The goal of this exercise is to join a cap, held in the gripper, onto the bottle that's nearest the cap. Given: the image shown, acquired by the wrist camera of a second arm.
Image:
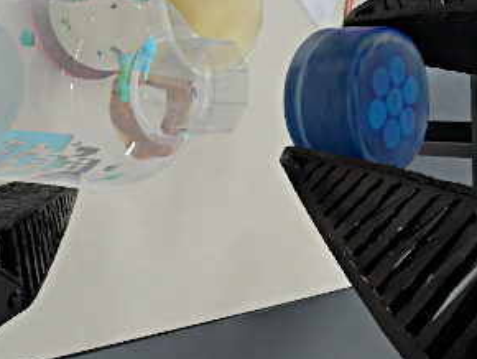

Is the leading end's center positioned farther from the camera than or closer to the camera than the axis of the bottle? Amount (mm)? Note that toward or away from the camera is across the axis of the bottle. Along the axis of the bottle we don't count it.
farther, 3 mm
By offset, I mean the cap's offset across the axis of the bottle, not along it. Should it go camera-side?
Yes.
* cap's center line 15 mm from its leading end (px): (388, 101)
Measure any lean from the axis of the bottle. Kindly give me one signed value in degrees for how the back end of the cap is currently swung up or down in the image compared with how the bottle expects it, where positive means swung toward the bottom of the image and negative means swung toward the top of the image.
+2°
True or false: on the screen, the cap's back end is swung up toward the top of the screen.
False
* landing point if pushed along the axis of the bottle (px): (228, 95)
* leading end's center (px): (330, 97)
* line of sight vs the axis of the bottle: 51°
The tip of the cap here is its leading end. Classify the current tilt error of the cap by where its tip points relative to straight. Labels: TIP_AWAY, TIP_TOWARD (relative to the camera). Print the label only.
TIP_AWAY
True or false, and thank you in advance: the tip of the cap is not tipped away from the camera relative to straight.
False
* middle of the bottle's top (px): (221, 86)
